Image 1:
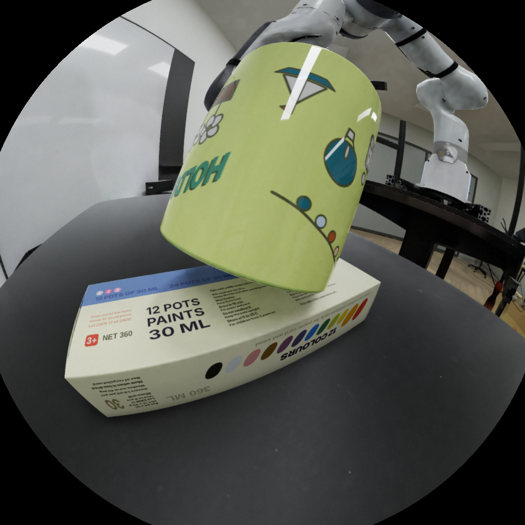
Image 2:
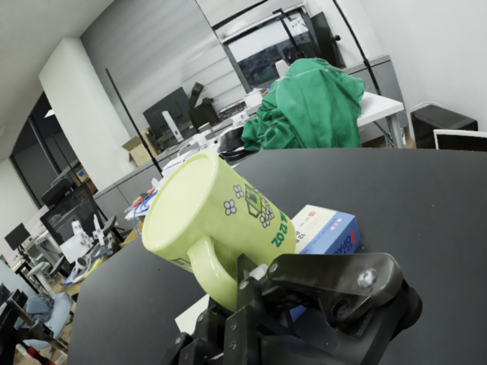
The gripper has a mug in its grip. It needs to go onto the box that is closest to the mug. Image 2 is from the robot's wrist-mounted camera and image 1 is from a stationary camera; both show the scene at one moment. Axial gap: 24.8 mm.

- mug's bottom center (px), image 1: (244, 254)
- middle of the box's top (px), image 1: (246, 287)
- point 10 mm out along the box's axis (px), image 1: (247, 273)
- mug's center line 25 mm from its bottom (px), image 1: (262, 206)
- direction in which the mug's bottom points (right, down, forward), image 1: [-0.35, 0.92, 0.18]
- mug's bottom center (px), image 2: (256, 250)
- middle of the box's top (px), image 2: (266, 273)
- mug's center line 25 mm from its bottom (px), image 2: (238, 239)
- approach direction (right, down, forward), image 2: [0.45, 0.82, 0.35]
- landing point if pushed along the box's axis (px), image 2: (267, 267)
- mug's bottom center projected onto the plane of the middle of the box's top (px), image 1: (242, 294)
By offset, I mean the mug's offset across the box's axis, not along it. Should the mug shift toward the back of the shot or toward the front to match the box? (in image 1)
Toward the back
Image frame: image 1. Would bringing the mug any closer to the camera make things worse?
Yes
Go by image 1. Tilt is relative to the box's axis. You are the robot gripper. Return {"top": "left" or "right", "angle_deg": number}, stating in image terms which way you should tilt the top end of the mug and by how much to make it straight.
{"top": "left", "angle_deg": 15.6}
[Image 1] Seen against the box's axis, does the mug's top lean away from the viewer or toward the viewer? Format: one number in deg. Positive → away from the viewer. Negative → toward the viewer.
14.3
